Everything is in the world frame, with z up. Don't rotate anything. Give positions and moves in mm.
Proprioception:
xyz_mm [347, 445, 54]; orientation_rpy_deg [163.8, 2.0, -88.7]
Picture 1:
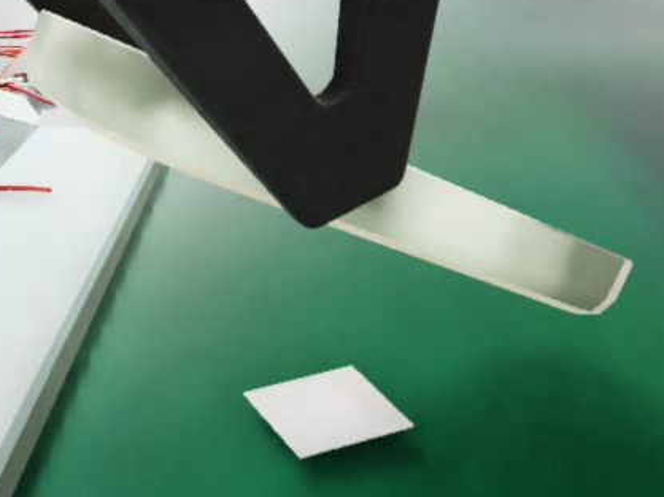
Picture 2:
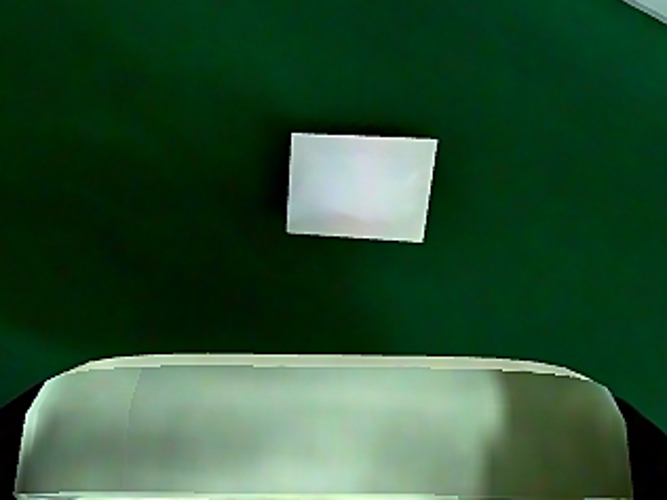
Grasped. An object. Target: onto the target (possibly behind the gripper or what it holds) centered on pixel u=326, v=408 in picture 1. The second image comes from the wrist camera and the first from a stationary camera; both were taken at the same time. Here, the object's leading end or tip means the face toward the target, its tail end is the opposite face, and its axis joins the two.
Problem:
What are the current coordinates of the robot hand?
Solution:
[347, 445, 54]
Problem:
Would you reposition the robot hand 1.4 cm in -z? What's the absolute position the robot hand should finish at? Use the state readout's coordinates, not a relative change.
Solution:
[347, 445, 40]
